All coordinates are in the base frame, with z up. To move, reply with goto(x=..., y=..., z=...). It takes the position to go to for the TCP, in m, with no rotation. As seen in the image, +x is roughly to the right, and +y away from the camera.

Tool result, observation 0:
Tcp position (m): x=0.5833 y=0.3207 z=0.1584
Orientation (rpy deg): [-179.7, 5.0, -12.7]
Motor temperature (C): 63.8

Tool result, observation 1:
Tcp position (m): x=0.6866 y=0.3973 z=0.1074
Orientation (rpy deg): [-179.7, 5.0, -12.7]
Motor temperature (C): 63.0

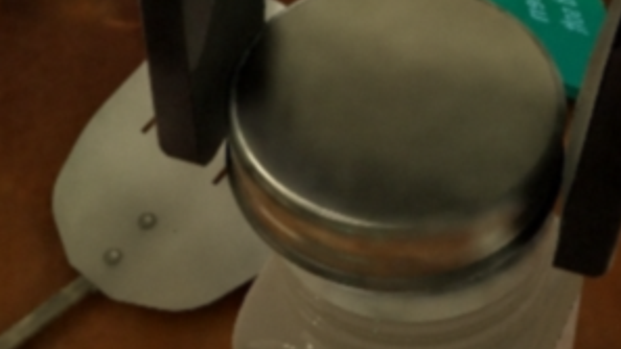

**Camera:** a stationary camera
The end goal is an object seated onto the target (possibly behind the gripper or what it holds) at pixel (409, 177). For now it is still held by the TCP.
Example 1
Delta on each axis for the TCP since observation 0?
x=0.1033 y=0.0766 z=-0.0510
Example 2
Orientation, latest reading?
[-179.7, 5.0, -12.7]
